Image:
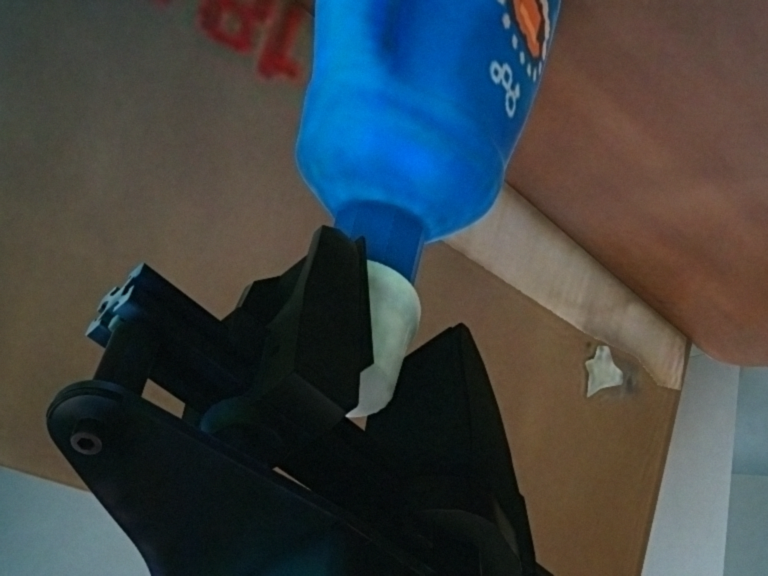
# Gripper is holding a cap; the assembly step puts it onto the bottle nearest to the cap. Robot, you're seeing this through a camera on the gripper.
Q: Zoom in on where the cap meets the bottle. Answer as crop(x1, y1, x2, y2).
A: crop(230, 200, 430, 400)
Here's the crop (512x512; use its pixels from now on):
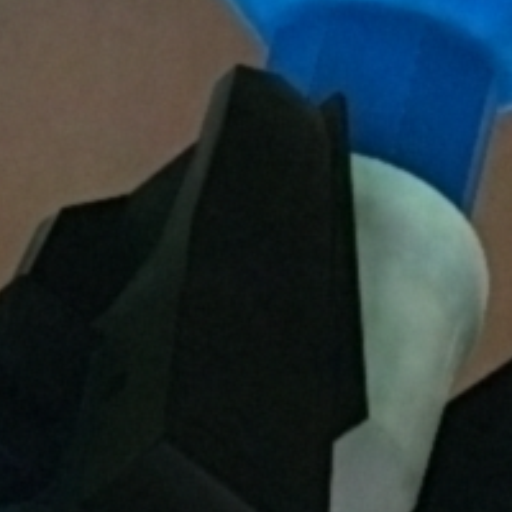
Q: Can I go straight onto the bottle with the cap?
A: Not yet. Tilt the cap's tail end 24 degrees to the far side, pivoting on its leading end. Then guide it straight on.
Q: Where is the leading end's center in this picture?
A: (337, 259)
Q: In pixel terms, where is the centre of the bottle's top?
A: (353, 200)
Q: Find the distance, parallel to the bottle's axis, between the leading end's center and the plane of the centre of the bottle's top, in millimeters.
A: 5.7 mm
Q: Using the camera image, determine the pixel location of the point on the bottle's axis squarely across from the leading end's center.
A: (337, 261)
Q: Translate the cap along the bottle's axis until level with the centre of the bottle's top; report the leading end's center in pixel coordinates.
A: (353, 198)
